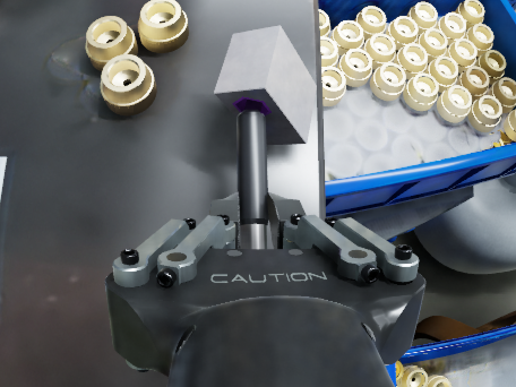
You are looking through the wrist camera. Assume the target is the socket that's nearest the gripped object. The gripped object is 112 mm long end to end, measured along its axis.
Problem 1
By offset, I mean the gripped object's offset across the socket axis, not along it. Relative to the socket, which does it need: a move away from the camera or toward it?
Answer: toward

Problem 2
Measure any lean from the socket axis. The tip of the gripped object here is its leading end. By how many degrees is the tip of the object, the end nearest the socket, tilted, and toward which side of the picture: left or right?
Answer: 14.5° to the left

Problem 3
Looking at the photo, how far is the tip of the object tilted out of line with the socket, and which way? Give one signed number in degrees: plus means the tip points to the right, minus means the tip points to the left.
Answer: -14.5°

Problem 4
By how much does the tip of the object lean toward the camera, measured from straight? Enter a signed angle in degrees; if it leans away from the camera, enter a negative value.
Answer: 4.2°

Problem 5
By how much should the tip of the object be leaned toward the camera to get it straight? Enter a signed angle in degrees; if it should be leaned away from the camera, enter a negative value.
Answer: -4.2°
